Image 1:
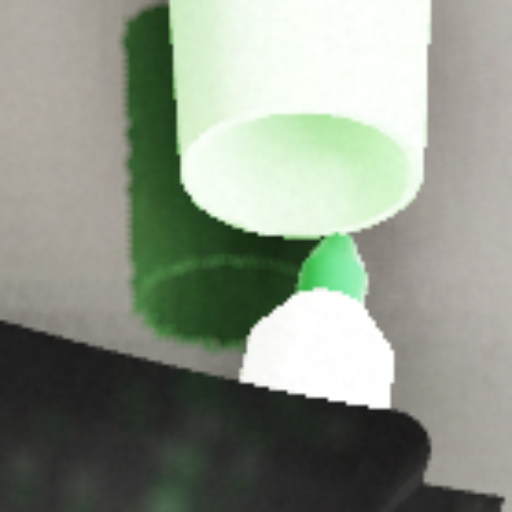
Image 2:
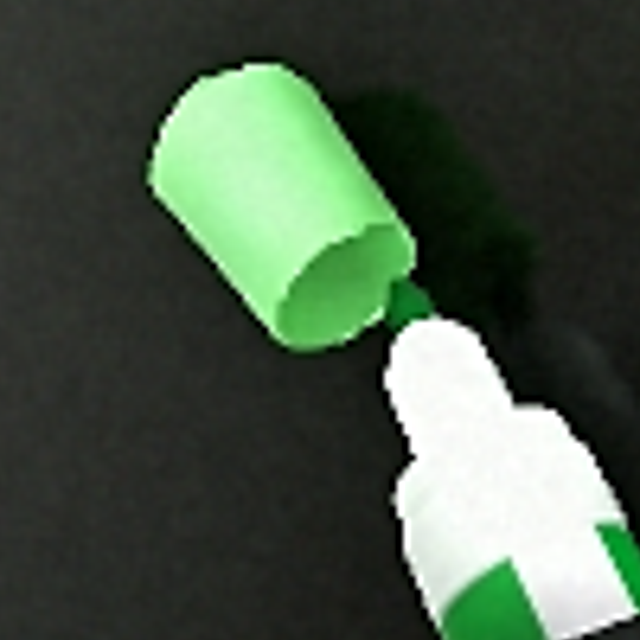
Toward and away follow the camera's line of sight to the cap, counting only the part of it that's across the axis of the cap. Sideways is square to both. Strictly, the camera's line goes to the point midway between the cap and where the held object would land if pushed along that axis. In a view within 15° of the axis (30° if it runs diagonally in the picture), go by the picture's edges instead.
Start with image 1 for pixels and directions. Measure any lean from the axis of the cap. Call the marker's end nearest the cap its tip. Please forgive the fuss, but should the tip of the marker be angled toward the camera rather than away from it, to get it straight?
Yes

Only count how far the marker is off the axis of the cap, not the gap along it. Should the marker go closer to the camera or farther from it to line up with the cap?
Closer

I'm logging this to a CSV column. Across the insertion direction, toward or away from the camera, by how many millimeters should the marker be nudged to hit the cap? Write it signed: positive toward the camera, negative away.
3.3

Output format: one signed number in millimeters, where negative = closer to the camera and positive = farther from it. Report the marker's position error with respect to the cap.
3.3

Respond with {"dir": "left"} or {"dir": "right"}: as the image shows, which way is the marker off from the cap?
{"dir": "right"}

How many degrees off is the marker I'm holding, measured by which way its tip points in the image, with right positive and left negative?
9°

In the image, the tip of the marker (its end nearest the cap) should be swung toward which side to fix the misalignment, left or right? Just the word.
left
